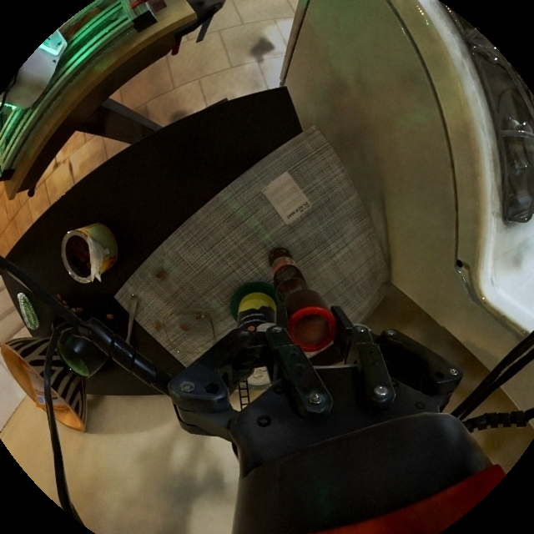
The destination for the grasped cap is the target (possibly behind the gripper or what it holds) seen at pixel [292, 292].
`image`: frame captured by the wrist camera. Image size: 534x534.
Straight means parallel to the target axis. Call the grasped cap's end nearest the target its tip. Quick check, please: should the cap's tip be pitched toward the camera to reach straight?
Yes
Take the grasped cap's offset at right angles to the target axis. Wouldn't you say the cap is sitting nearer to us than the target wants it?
No
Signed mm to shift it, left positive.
5.1 mm
